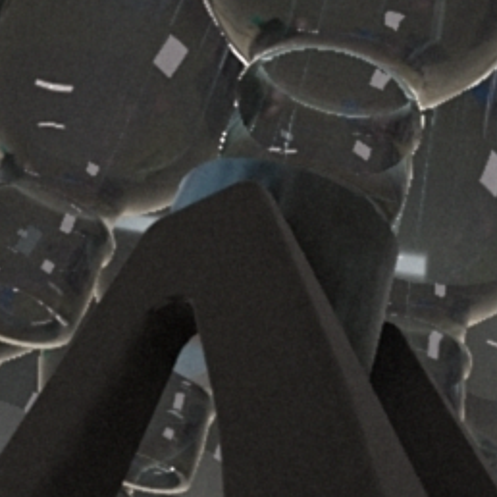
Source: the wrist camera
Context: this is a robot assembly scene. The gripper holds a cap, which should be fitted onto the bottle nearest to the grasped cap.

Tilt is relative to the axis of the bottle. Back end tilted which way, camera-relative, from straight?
Away from the camera.
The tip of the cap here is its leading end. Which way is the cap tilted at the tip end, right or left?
Right
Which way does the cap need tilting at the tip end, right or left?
Left
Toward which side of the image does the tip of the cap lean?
Right
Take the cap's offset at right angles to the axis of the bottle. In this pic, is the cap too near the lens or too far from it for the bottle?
Too near
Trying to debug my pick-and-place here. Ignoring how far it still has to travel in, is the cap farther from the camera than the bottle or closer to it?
Closer
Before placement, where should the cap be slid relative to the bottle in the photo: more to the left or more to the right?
It should be slid more to the right.
